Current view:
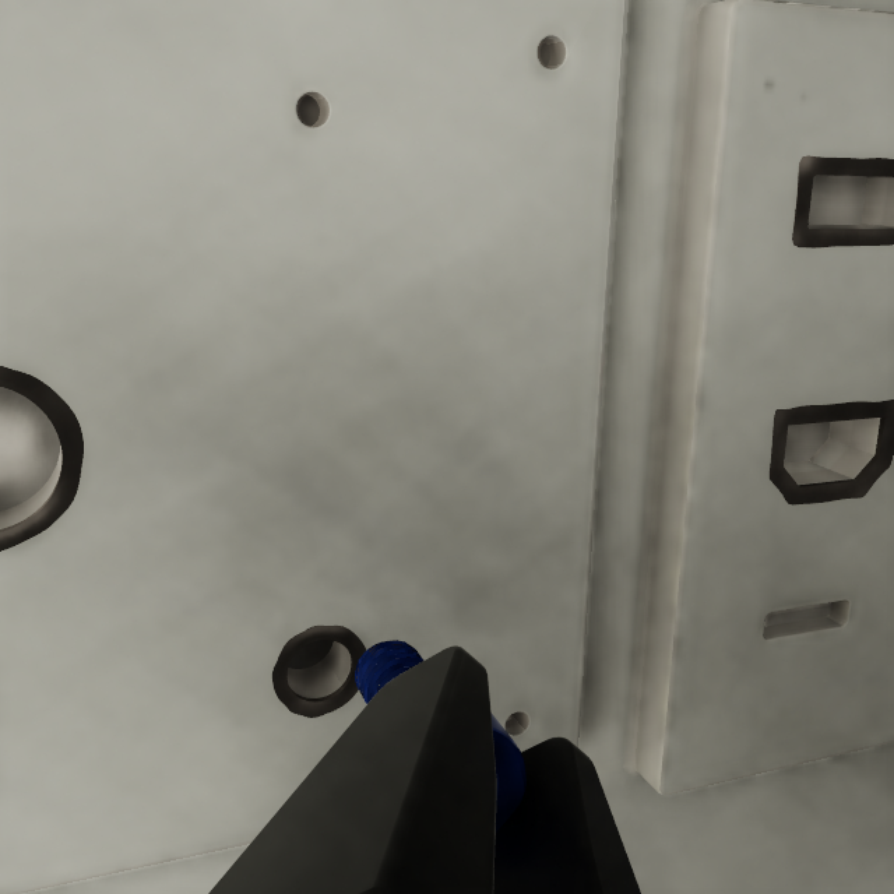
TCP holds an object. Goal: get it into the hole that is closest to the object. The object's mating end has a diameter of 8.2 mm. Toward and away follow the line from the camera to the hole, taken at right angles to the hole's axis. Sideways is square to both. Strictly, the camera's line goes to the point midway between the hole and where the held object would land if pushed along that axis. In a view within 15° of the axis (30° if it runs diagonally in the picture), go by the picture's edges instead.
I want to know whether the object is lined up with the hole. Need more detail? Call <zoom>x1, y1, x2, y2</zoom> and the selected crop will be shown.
<zoom>240, 490, 460, 710</zoom>
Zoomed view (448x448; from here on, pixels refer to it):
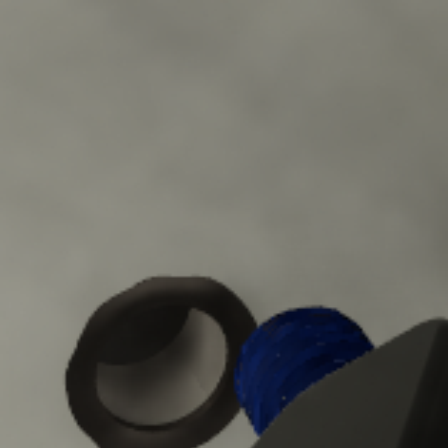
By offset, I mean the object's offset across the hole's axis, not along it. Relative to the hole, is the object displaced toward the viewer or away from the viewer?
Toward the viewer
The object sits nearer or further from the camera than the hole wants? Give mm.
Nearer, 2.5 mm.
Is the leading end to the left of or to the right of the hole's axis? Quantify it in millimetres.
Right, 7.0 mm
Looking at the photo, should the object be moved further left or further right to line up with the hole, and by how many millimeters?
Further left, 7.0 mm
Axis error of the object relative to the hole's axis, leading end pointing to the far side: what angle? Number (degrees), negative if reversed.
6
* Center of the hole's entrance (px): [164, 369]
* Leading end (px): [302, 367]
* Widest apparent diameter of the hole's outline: 142 px
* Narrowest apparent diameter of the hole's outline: 119 px
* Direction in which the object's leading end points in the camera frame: [-0.31, -0.19, 0.93]
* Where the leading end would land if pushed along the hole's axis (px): [240, 278]
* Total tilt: 6°
